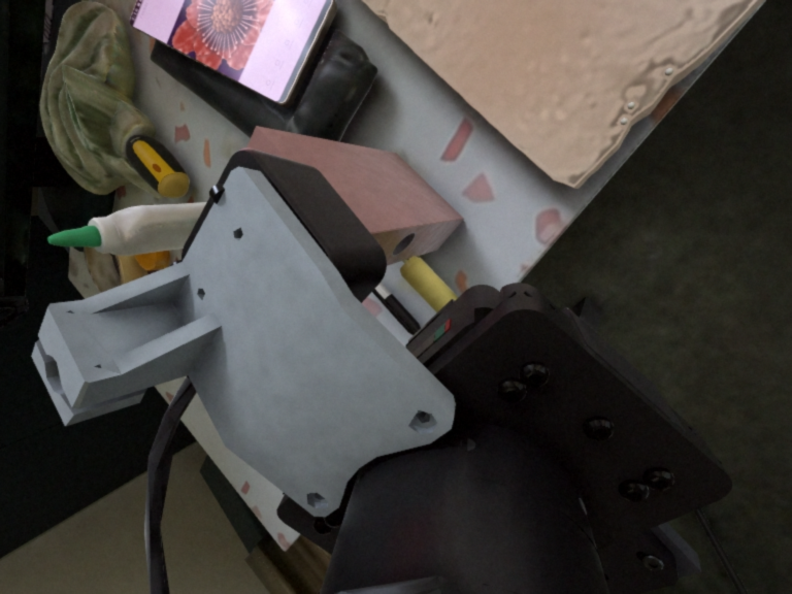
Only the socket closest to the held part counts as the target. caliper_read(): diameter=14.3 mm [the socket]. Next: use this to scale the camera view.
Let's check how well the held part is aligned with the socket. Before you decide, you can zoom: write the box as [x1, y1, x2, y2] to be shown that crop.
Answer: [360, 210, 480, 330]
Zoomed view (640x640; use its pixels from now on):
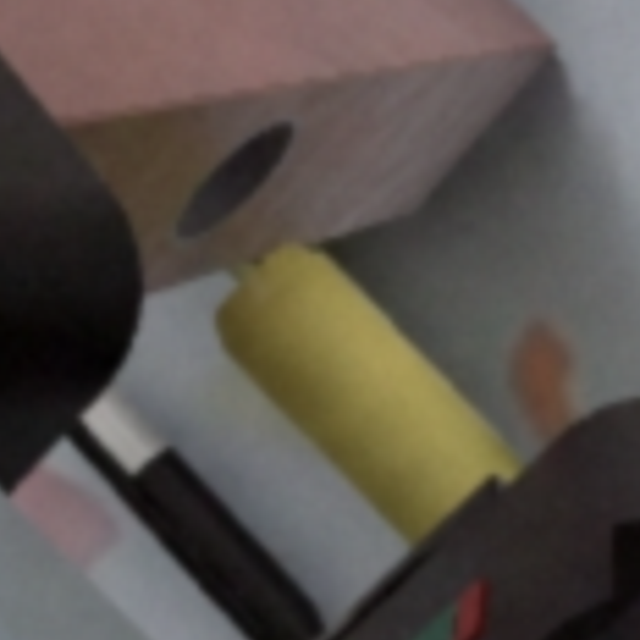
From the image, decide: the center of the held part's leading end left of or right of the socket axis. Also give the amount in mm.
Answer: Left, 5.2 mm
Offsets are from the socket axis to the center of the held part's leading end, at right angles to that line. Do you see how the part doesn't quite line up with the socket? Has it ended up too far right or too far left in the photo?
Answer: It's ended up too far left.
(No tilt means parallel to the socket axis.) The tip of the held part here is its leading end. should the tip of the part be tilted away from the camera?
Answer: yes
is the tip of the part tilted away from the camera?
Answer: no
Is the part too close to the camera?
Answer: No.
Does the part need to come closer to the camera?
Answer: Yes.
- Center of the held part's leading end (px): (251, 282)
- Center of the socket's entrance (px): (235, 181)
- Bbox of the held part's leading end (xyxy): [207, 238, 296, 325]
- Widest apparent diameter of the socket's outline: 160 px
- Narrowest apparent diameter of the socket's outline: 44 px
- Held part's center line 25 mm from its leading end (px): (440, 477)
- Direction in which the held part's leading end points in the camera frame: [-0.68, -0.72, 0.11]
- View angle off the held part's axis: 81°
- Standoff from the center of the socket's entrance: 6.2 mm
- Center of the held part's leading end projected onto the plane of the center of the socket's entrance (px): (206, 234)
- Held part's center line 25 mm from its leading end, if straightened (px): (438, 477)
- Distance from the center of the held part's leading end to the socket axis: 8.0 mm
